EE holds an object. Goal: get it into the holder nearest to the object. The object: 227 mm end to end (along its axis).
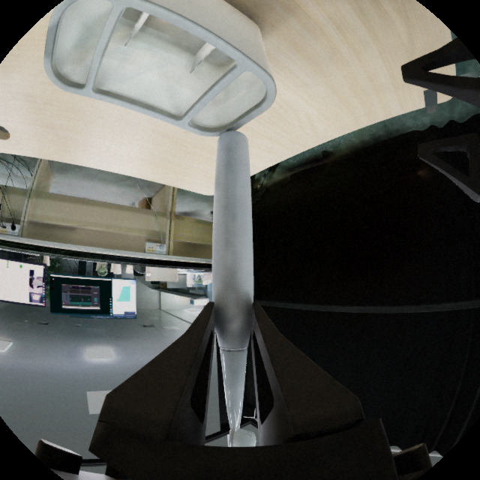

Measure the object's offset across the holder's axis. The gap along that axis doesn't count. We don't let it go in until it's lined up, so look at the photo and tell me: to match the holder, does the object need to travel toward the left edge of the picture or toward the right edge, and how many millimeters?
Toward the left edge, 3.7 mm

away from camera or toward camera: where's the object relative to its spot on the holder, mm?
away from camera, 31.1 mm

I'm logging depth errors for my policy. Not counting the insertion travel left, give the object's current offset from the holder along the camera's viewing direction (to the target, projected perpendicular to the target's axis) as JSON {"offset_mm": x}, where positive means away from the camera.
{"offset_mm": 31.1}

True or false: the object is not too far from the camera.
False

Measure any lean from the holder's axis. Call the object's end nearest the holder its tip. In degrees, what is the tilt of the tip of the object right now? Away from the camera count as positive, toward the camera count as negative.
+7.3°

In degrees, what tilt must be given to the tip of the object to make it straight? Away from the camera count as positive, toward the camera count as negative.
-7.3°
